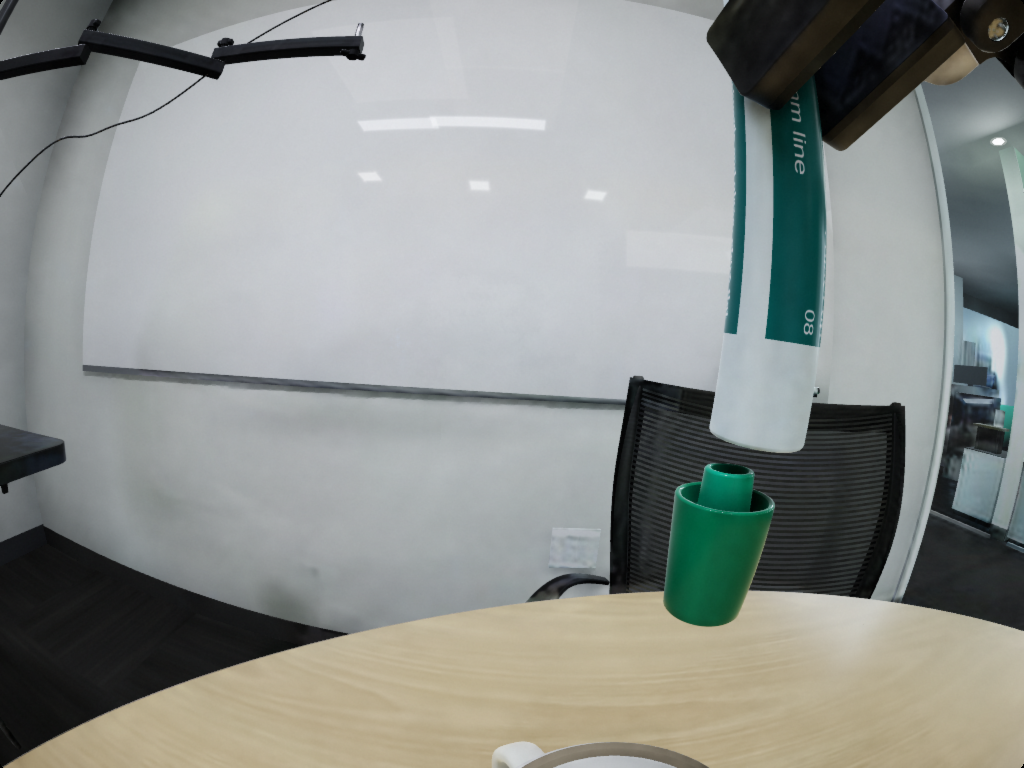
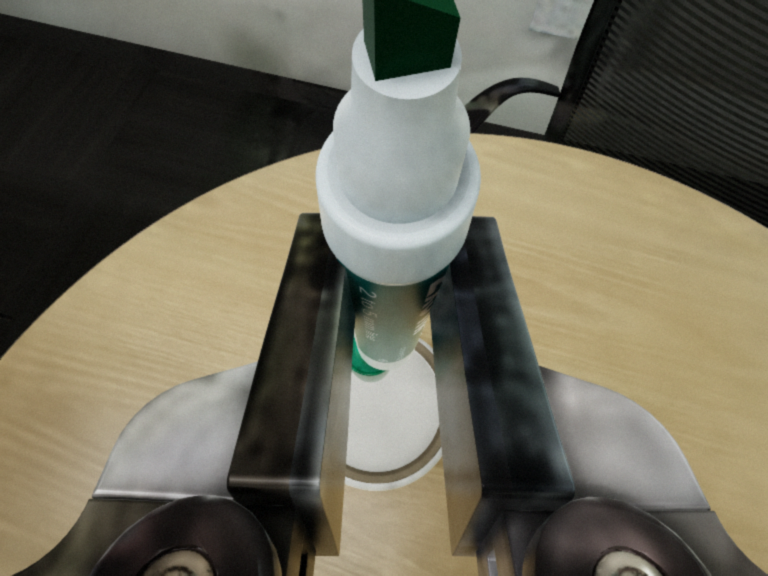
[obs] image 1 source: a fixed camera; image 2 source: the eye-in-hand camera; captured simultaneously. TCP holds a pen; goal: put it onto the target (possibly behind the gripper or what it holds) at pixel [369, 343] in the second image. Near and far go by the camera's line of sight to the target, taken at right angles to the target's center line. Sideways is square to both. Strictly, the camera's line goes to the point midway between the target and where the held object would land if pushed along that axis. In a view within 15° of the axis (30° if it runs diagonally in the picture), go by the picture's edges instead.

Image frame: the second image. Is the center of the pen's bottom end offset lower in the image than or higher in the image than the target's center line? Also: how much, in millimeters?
0.5 mm lower

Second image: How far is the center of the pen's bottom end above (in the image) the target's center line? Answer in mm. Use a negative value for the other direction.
-0.5

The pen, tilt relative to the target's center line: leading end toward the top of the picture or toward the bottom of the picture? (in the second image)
Up
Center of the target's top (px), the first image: (730, 468)
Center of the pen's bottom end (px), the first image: (756, 438)
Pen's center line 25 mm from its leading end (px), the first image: (776, 299)
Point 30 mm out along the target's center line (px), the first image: (746, 296)
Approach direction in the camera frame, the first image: [-0.06, 0.99, 0.08]
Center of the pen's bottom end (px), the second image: (386, 340)
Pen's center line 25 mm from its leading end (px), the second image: (387, 323)
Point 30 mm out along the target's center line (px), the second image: (367, 313)
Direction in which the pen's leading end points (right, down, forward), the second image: [-0.01, 0.30, 0.95]
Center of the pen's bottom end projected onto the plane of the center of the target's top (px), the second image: (385, 345)
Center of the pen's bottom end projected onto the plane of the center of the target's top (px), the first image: (751, 467)

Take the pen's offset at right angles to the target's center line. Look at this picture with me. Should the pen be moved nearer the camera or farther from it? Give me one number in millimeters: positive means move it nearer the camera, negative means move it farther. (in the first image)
+3.5 mm

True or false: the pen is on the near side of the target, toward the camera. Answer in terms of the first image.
False

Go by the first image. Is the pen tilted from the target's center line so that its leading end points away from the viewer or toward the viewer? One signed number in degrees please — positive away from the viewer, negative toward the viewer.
4

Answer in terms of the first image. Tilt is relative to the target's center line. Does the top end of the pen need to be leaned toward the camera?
No

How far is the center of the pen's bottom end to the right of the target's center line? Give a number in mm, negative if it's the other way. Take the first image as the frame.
4.0

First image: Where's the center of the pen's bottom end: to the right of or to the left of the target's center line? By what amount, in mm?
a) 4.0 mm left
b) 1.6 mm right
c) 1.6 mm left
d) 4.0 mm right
d
